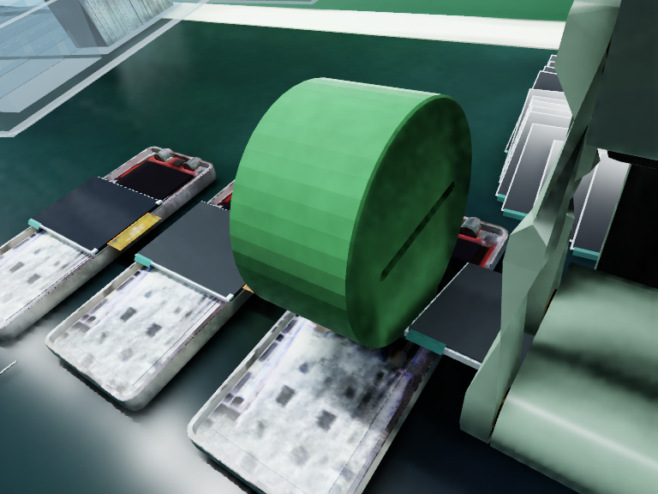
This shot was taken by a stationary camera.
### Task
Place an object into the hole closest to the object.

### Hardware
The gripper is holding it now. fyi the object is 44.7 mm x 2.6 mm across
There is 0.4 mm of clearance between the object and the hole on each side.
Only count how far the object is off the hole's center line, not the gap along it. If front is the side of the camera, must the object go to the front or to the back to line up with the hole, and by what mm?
To the front, 16.1 mm.
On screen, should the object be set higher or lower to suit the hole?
higher
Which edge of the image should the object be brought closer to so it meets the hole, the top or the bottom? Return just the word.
top
